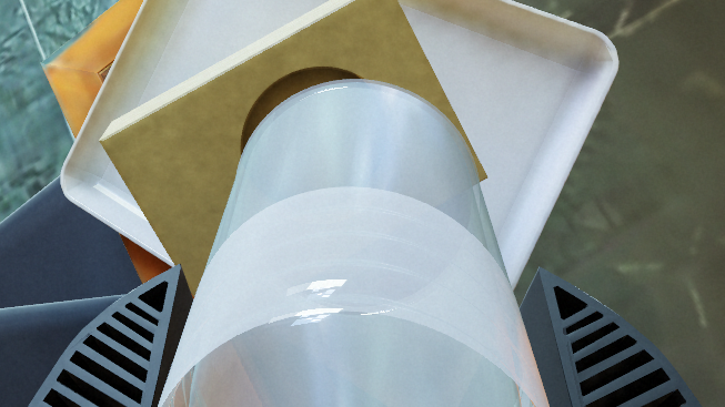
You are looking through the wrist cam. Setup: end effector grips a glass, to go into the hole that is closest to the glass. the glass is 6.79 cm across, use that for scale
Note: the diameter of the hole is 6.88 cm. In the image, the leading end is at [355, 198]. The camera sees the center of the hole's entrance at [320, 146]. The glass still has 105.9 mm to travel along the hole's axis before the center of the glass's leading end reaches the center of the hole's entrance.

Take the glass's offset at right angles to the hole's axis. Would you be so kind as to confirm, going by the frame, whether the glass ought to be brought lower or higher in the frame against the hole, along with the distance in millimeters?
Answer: Lower, 8 mm
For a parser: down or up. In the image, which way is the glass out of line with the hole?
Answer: up
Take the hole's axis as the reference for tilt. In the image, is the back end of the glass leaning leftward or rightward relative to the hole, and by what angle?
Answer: Leftward, 13°
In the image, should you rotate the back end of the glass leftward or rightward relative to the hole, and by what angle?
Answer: Rightward, 13°
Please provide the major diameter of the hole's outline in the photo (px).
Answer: 161 px
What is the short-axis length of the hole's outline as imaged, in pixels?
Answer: 155 px
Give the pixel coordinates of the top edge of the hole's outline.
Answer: [321, 66]
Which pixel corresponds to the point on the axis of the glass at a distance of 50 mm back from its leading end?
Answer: [353, 268]
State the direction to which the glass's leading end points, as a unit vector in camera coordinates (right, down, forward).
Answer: [0.12, -0.14, 0.98]
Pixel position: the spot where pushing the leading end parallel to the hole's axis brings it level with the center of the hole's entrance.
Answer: [300, 129]
